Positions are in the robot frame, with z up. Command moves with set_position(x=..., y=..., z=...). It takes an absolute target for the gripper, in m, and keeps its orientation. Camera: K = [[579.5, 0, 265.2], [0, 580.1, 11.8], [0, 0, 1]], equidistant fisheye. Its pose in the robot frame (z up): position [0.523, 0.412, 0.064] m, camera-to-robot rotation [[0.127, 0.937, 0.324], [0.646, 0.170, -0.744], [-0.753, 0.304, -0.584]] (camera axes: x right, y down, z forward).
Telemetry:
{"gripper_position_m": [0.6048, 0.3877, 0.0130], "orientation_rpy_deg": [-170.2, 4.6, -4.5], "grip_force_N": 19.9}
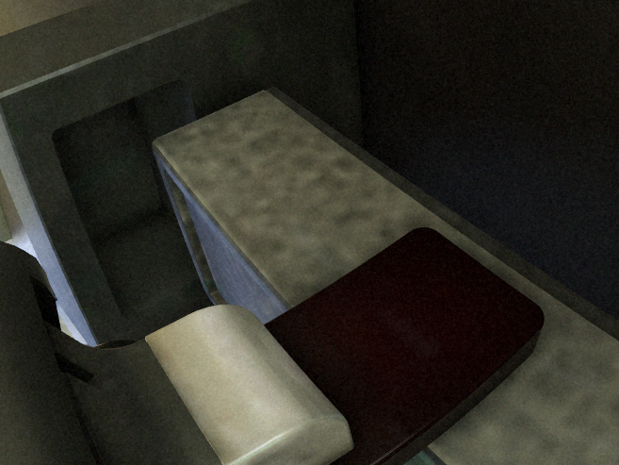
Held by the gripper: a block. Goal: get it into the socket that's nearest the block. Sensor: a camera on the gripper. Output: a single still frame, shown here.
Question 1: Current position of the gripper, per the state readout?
[0.6048, 0.3877, 0.0130]

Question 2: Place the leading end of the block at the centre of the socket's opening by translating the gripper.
set_position(x=0.6008, y=0.3822, z=0.0305)

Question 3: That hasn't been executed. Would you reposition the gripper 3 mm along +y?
set_position(x=0.6048, y=0.3907, z=0.0130)
